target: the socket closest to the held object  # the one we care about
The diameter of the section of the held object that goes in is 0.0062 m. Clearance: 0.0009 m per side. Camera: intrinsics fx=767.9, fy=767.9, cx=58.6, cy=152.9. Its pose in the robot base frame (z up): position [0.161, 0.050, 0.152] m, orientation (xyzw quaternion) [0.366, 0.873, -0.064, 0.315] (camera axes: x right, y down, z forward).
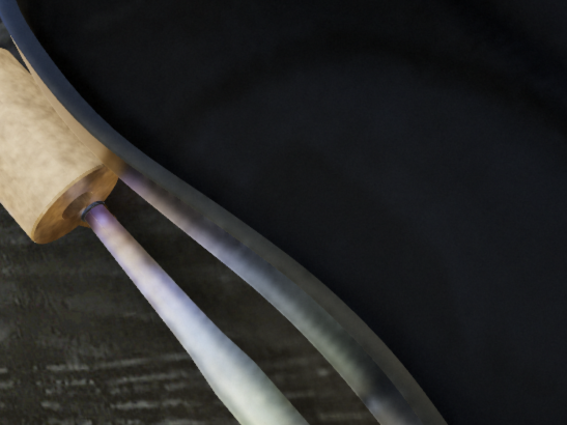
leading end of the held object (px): (91, 209)
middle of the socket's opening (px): (77, 205)
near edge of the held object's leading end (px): (87, 205)
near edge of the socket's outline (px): (72, 200)
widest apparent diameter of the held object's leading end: 29 px
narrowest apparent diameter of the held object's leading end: 11 px
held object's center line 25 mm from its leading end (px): (167, 299)
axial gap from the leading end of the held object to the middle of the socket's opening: 0.4 mm
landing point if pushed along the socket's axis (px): (90, 208)
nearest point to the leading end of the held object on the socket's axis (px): (78, 206)

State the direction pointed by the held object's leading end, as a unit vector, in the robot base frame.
[0.08, -0.99, -0.09]

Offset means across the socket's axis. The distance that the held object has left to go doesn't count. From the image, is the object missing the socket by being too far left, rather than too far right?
No

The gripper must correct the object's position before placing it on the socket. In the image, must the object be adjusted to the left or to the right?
To the left

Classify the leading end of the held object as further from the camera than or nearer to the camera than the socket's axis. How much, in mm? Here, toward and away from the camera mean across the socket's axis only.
7.7 mm further

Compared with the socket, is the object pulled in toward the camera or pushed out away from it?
Pushed out

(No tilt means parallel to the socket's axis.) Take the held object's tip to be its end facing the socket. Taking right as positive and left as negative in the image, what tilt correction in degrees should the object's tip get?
-2°

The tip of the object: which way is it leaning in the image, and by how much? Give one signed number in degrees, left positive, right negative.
-2°

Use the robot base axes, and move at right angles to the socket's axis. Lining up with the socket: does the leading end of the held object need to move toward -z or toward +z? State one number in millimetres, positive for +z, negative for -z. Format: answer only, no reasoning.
7.3

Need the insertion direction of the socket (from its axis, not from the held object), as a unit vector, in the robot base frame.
[0.06, -1.00, 0.00]

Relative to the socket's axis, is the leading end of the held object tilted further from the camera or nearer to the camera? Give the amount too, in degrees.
5 degrees further

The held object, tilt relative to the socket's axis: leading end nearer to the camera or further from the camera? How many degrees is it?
5 degrees further
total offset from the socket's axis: 7.8 mm
